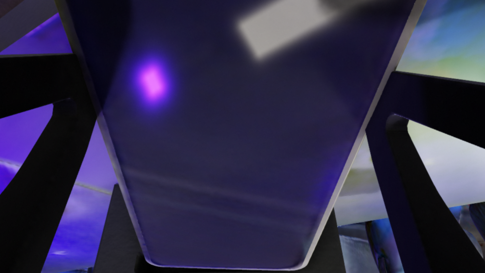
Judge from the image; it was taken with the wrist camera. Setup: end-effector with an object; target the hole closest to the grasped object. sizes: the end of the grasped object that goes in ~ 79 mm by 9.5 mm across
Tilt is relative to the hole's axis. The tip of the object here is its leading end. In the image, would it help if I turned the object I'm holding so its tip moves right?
Yes
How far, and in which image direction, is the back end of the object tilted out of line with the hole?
5.0° to the right
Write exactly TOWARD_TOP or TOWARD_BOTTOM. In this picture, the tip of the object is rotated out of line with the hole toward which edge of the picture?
TOWARD_BOTTOM
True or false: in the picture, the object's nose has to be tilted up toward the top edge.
True
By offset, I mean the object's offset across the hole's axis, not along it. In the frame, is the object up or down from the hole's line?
It's down from the line in the frame.
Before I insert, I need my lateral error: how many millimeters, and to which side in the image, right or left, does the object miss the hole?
8 mm, right
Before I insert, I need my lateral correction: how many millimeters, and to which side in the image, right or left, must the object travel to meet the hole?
8 mm, left
